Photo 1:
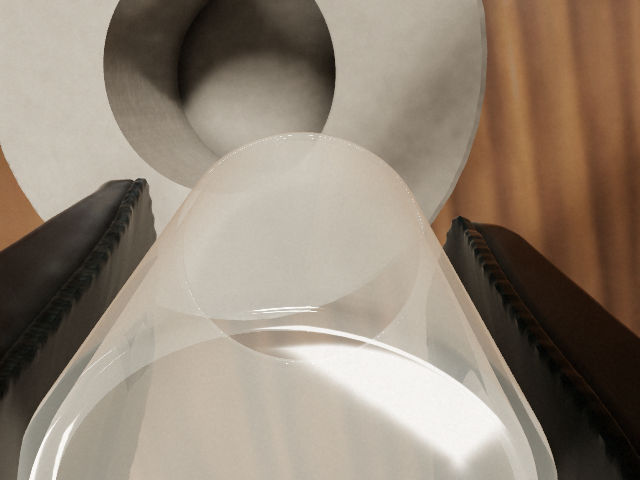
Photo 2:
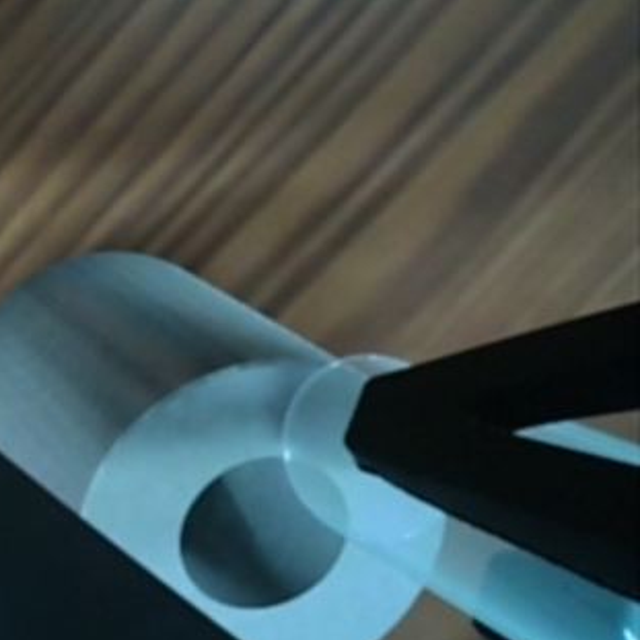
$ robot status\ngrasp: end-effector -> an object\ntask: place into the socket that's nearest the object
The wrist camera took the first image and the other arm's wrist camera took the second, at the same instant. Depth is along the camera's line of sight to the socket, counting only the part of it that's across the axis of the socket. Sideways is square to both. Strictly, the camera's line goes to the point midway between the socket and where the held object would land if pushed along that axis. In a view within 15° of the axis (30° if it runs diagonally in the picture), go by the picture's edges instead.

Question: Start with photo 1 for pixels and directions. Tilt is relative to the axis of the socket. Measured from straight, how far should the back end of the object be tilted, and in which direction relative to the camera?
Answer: 6.2°, away from the camera

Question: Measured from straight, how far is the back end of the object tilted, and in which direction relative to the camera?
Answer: 6.2°, toward the camera

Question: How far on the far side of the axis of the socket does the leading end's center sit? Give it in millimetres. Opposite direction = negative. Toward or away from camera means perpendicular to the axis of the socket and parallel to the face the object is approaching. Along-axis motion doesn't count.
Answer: -3.4

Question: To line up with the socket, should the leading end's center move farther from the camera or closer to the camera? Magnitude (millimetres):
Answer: Farther, 3.4 mm

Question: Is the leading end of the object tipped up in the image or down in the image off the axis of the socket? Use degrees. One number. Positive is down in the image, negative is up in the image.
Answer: -10.0

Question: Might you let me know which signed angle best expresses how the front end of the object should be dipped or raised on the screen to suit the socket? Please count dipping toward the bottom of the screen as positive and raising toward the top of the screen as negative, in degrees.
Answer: +10.0°

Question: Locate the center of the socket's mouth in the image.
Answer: [216, 74]

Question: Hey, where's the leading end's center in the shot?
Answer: [301, 256]

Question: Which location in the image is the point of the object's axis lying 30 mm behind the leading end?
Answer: [293, 414]

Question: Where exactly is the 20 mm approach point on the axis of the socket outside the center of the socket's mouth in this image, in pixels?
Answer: [147, 67]

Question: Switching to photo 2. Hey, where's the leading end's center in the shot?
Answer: [372, 447]

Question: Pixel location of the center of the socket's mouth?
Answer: [263, 534]

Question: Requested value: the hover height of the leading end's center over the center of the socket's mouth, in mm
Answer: 8.6 mm

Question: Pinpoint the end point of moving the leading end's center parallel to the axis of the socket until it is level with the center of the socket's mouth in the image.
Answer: [321, 412]

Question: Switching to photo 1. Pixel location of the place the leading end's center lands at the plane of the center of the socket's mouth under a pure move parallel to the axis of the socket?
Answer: [314, 239]
